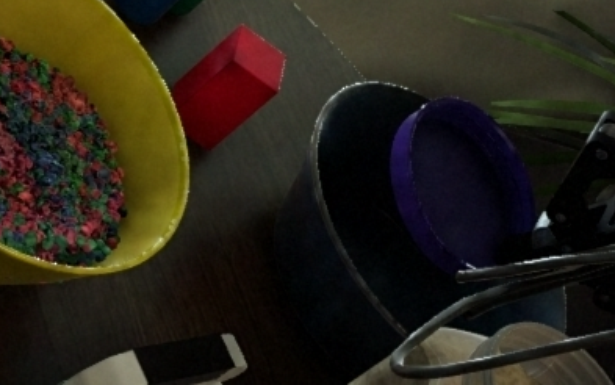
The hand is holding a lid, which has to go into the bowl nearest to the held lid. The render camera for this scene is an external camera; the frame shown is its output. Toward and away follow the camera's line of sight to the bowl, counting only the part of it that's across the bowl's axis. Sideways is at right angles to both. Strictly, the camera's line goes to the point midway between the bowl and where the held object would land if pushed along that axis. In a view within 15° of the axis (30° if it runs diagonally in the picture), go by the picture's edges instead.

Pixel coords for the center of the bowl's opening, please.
(443, 229)

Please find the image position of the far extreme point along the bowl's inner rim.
(511, 177)

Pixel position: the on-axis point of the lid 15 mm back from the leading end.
(473, 186)

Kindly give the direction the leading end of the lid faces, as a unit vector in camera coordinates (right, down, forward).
[-0.68, 0.33, 0.65]

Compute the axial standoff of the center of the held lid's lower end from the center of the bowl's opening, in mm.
12.0 mm

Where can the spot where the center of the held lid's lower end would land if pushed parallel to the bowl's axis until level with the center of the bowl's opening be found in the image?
(435, 207)

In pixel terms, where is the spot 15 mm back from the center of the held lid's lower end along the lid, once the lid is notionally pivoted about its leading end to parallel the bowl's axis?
(471, 180)

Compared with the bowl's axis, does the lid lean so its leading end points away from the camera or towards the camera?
Away

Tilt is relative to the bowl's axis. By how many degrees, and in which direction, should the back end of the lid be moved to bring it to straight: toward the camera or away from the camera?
5°, away from the camera

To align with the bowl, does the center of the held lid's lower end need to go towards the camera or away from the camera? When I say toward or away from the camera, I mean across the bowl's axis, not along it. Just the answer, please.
Towards
